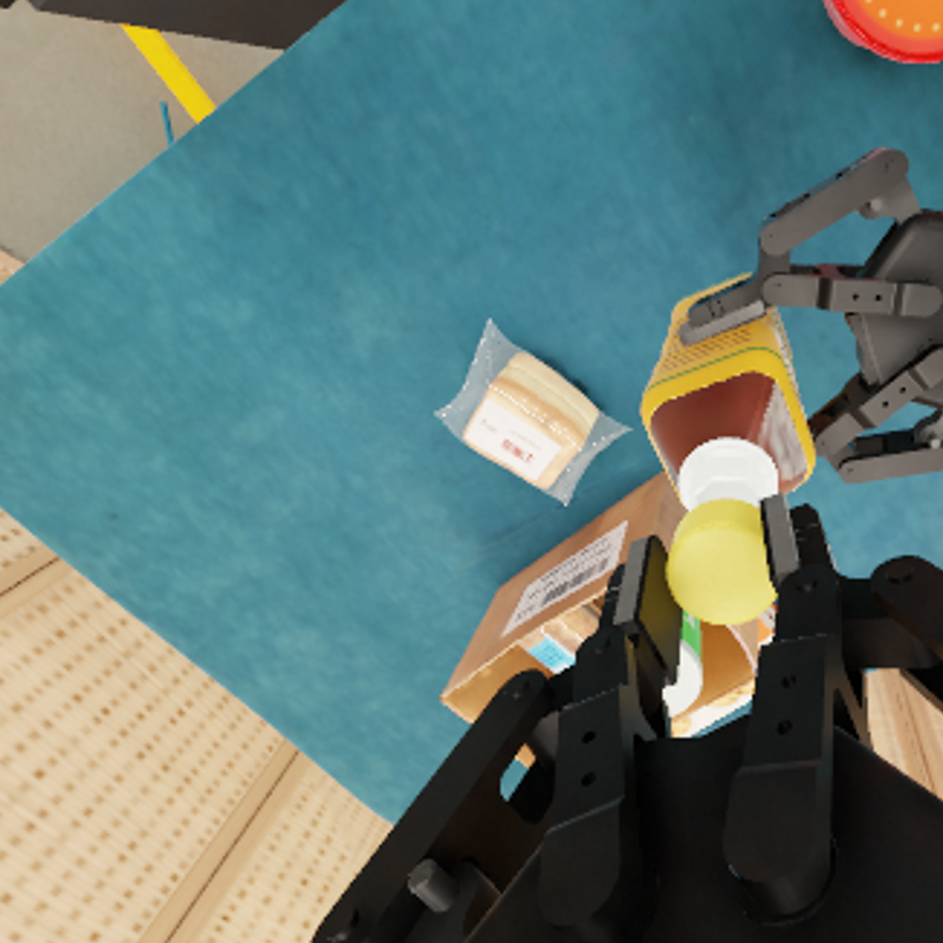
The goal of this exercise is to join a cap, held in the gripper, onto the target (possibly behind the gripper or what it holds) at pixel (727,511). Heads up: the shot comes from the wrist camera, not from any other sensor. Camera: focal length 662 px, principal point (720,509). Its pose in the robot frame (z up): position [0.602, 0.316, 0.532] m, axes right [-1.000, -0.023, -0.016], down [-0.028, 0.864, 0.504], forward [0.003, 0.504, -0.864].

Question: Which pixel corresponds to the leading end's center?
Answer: (727,548)

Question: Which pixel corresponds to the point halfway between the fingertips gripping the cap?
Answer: (719,557)

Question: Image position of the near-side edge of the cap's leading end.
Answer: (728,497)

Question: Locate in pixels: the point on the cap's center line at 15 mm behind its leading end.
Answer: (724,572)

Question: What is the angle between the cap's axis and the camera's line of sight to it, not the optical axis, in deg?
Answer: 25.5°

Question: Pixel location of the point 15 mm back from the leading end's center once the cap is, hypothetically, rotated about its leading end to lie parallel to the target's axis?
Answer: (727,579)

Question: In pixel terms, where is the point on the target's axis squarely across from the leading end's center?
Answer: (727,542)

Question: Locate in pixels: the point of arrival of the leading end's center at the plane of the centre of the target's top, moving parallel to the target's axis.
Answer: (727,517)

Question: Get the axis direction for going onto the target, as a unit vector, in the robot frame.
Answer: [0.00, 0.00, -1.00]

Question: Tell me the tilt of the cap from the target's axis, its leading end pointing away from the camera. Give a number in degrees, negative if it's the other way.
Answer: +8.4

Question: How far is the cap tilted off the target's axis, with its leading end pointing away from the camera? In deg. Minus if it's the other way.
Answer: +8.4

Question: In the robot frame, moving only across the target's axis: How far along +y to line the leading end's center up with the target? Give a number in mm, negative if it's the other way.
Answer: -2.0

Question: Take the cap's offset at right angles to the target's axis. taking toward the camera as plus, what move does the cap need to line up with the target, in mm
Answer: +2.0 mm

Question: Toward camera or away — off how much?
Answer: 2.0 mm away from the camera.

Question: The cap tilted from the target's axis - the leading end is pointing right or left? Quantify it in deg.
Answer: Right, 3.2°
